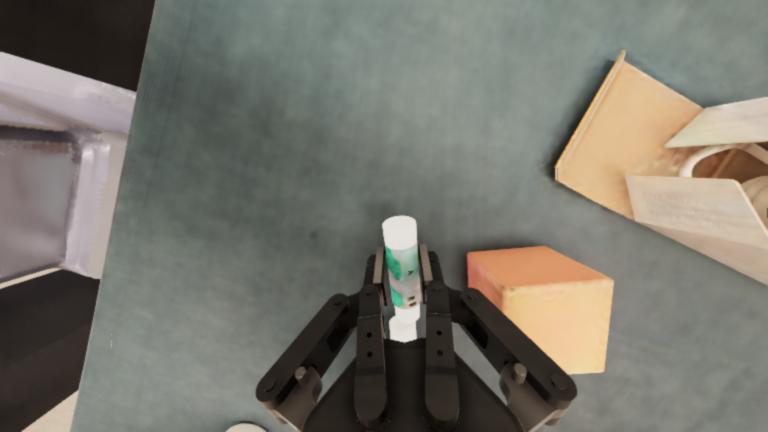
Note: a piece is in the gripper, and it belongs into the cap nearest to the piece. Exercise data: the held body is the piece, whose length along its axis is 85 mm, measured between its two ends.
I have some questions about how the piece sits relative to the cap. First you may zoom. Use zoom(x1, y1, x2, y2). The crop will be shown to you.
zoom(310, 220, 490, 400)
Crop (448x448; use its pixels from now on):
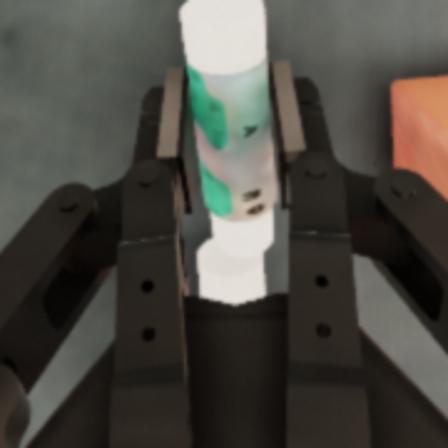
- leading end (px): (243, 233)
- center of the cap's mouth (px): (229, 253)
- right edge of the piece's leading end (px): (273, 231)
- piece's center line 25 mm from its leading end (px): (237, 175)
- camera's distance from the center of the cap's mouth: 23.5 cm
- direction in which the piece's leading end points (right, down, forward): [0.11, 0.91, 0.41]
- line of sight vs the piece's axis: 44°
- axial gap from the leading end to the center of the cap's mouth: 15.5 mm
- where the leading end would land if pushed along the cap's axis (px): (246, 274)
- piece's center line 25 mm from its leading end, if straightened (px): (238, 164)
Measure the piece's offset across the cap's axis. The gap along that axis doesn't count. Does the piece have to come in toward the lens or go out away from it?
out
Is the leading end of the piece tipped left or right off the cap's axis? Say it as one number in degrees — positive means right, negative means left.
1
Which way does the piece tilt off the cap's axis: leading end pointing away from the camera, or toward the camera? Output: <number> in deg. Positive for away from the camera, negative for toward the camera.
12
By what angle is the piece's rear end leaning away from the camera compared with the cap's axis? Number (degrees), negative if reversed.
-12
